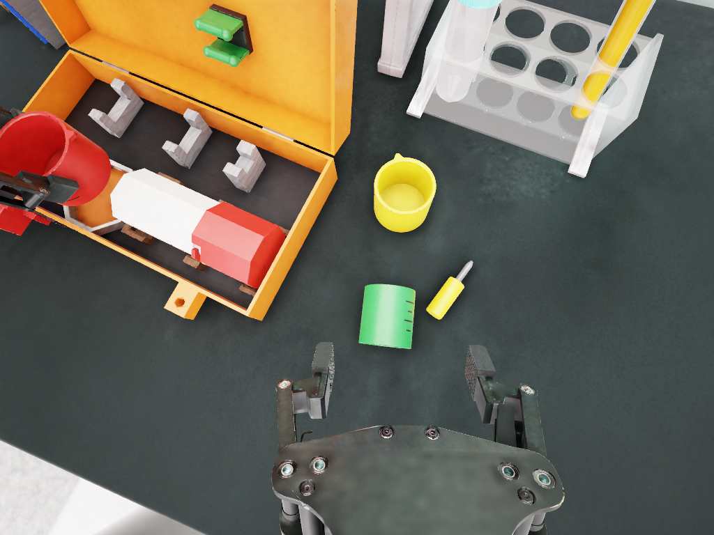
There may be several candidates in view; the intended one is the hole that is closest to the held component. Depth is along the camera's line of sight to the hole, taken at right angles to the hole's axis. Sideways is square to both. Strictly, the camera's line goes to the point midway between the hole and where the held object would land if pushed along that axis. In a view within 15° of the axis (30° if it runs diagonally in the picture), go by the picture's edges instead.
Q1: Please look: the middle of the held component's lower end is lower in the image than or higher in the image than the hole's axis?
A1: higher

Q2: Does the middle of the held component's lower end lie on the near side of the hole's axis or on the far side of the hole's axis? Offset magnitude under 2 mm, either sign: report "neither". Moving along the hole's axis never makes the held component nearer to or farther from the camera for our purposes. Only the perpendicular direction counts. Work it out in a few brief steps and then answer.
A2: Leading end at [77, 173], hole at [98, 194]
Gap along the axis ≈ 30.9 mm
Pushed straight in, it lands at [105, 190]
Its miss has a component of 3.0 px to the near side
Scale that way ≈ 0.98 px/mm
Offset = 3.0 / 0.98 = 3.1 mm
So: near side

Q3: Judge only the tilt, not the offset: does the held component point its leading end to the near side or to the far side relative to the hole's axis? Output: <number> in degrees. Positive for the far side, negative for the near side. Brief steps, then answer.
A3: Leading end at [77, 173]
30 mm back along its center line: [44, 155]
If it were straight, that would be at [45, 154]
The difference has a component of 0.6 px to the near side
At about 1.16 px/mm, that's 0.6 / 1.16 = 0.5 mm
Its rear end leans asin(0.5 / 30) = 1° that way, so its leading end points to the far side
So: 1
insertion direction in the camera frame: [0.04, 0.24, 0.97]
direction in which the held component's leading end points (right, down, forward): [0.04, 0.20, 0.98]
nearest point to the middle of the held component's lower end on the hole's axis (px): [70, 177]
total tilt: 2 degrees
